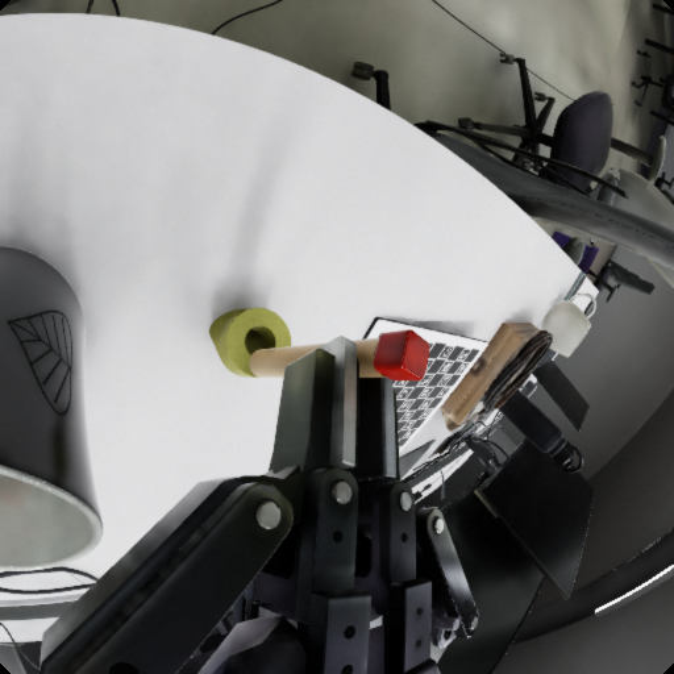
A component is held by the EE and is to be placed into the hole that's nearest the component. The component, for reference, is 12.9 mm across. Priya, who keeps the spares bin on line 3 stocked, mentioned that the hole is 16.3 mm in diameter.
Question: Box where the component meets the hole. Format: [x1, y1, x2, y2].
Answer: [200, 290, 340, 430]
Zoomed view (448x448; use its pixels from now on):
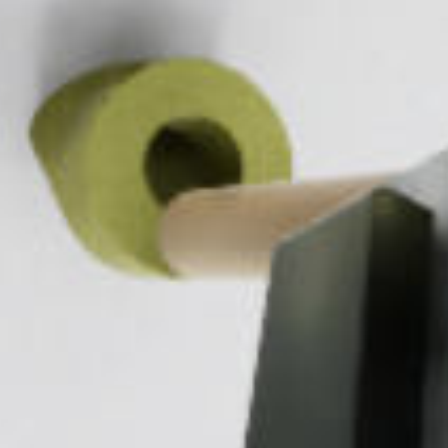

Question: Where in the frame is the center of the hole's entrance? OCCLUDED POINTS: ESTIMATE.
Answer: [194, 167]

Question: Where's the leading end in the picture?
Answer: [199, 235]

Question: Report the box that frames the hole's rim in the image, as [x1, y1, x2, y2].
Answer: [144, 114, 243, 220]

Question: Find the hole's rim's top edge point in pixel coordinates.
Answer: [186, 114]

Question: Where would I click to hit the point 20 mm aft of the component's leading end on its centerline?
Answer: [271, 232]

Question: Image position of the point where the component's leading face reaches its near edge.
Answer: [158, 242]

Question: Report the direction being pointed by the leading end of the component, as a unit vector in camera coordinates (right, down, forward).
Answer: [-0.65, 0.09, 0.76]

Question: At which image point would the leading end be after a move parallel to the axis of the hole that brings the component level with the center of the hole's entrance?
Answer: [178, 236]

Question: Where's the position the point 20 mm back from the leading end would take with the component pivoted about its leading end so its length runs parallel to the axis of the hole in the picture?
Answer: [258, 230]

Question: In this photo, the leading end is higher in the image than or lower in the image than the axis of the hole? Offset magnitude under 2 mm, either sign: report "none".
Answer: lower

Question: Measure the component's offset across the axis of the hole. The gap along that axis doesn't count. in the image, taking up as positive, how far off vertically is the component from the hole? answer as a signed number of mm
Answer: -10 mm

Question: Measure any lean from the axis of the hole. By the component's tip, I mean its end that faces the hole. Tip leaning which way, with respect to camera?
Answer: Toward the camera.

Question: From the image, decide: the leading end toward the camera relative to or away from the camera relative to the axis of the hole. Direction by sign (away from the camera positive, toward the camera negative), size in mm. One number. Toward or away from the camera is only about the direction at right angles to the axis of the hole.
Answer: -4

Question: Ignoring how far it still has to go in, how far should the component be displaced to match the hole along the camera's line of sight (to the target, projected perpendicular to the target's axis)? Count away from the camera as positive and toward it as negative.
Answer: +4 mm
